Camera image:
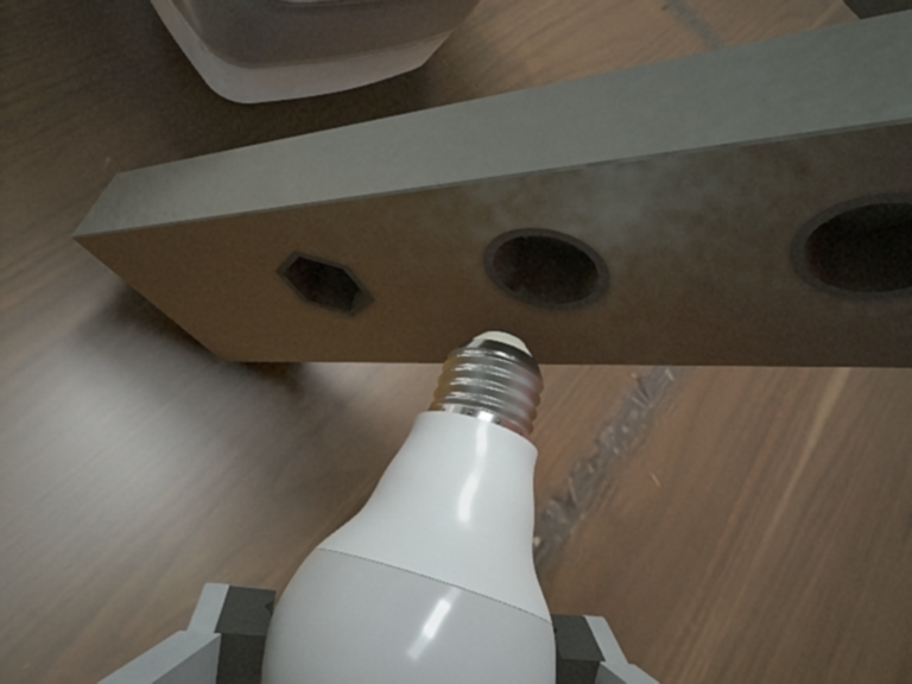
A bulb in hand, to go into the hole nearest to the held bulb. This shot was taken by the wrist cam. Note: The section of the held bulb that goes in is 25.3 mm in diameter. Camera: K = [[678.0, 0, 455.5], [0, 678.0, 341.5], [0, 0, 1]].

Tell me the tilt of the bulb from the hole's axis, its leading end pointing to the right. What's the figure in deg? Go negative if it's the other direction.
1
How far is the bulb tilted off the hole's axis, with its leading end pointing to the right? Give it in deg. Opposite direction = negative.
1
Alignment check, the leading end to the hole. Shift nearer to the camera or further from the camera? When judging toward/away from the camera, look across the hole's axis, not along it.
nearer
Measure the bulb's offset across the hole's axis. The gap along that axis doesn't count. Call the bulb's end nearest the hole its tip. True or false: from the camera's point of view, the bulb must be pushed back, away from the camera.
False
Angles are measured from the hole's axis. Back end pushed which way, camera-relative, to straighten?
Toward the camera.
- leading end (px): (505, 335)
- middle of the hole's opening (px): (544, 271)
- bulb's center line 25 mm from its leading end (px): (478, 427)
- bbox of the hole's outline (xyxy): [492, 235, 599, 303]
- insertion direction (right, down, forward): [0.27, -0.83, 0.49]
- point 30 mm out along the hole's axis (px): (518, 371)
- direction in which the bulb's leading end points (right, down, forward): [0.28, -0.87, 0.39]
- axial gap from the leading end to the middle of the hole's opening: 17 mm
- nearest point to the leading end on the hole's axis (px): (530, 327)
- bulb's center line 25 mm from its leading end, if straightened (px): (480, 423)
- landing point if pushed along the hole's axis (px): (520, 281)
